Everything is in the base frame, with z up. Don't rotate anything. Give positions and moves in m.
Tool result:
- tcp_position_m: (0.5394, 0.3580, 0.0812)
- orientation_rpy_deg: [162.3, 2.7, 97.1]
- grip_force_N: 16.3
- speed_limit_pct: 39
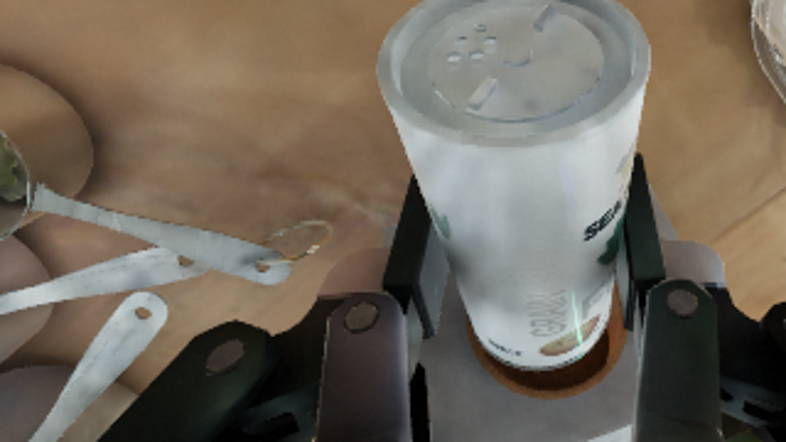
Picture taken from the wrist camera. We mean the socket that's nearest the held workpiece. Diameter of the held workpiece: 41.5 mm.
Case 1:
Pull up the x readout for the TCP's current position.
0.5394
